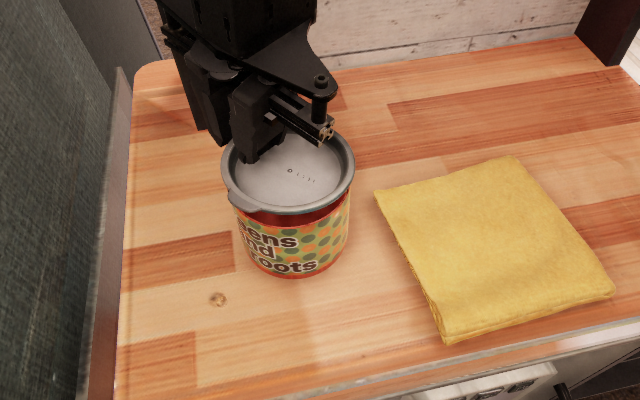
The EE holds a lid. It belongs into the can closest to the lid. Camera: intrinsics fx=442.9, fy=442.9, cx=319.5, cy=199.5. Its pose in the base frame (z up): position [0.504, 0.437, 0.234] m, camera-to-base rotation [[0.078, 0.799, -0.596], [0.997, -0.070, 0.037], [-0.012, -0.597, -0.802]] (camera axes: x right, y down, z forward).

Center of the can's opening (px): (289, 176)
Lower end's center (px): (288, 169)
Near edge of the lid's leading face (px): (293, 212)
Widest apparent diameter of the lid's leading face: 111 px
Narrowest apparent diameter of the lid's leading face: 80 px
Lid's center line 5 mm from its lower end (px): (288, 162)
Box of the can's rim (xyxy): [229, 133, 349, 227]
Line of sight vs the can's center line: 39.9 degrees
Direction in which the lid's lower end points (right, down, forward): [-0.04, 0.65, 0.76]
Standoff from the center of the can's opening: 6 mm
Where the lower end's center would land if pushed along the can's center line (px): (289, 176)
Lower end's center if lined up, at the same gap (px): (288, 169)
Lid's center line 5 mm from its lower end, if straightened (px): (288, 163)
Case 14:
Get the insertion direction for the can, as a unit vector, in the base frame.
[0.00, 0.00, -1.00]
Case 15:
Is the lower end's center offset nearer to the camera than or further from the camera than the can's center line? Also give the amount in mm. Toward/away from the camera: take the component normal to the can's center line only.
0 mm
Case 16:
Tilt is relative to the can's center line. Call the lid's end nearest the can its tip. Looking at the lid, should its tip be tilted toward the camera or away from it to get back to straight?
away
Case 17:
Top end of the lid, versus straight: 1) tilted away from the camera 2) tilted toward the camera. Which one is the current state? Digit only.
1
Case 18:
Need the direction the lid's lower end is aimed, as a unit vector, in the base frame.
[0.06, -0.05, -1.00]
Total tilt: 4.7 degrees
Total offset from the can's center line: 0 mm
